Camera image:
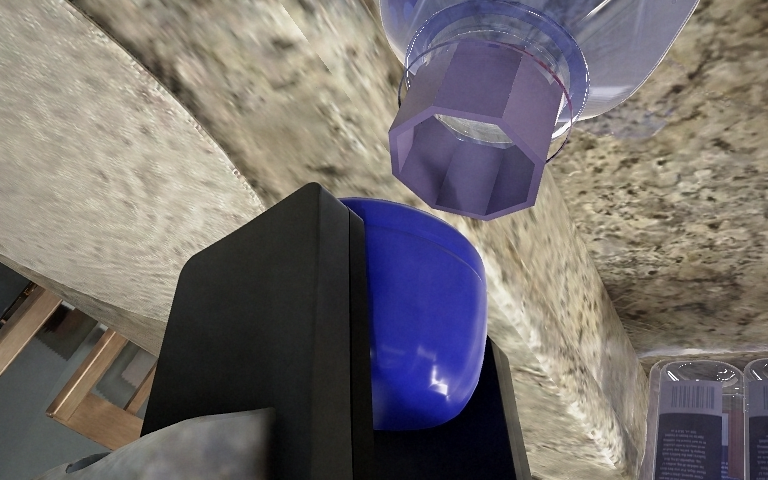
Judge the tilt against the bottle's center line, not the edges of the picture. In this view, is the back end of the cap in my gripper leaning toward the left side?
No
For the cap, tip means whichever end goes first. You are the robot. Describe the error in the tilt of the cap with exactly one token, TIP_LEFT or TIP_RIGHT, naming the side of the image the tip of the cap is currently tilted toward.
TIP_LEFT
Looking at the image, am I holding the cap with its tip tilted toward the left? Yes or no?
Yes
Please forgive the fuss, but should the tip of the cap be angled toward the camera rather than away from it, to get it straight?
Yes
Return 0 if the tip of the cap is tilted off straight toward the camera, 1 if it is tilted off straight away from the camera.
1
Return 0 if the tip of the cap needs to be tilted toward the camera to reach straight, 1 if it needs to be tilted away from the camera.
0
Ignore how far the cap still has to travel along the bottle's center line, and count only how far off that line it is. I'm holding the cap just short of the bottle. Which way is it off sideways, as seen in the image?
Left.
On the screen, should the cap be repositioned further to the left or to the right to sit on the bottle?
It should be repositioned further to the right.
